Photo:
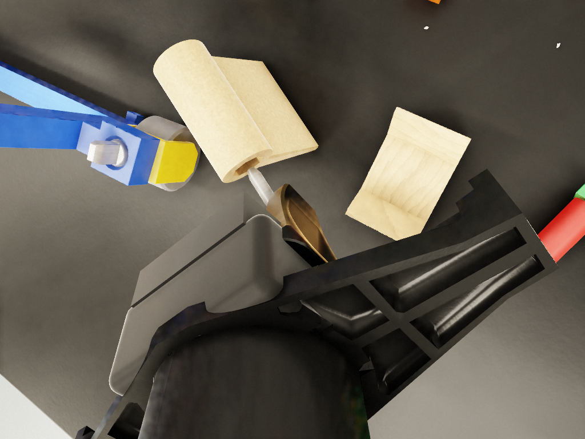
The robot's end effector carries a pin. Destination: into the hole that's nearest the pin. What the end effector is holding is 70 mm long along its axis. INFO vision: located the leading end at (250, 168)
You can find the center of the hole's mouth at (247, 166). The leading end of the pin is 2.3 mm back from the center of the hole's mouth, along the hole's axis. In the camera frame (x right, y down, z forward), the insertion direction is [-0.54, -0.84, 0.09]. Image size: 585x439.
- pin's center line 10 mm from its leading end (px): (262, 187)
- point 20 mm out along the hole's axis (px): (271, 202)
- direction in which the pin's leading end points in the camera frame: [-0.54, -0.84, 0.11]
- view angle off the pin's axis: 76°
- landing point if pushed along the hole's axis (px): (247, 164)
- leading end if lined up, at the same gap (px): (250, 170)
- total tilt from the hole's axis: 1°
